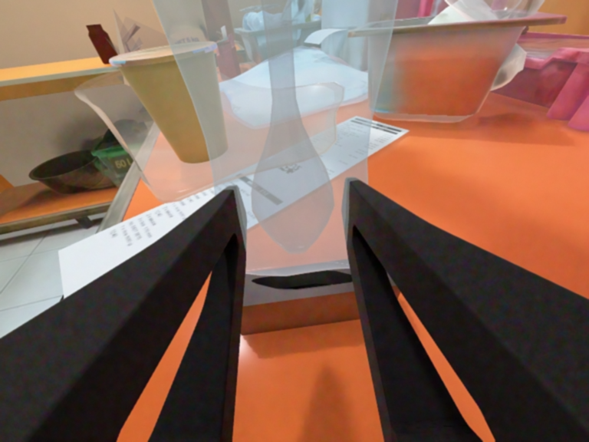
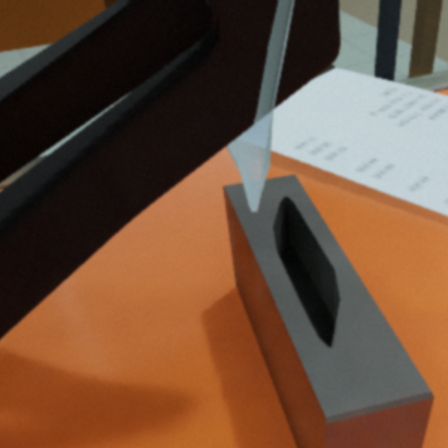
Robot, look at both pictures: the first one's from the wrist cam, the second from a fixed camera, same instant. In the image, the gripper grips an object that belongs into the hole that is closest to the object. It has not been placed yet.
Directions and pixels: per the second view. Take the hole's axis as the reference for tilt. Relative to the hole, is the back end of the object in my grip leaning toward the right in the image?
Yes
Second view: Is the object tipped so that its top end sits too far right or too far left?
right
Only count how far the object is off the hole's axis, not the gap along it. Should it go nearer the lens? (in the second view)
Yes
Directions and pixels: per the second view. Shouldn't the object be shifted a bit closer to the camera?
Yes
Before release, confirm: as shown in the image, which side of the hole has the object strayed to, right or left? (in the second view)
Left
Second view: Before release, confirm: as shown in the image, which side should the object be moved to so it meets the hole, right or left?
Right
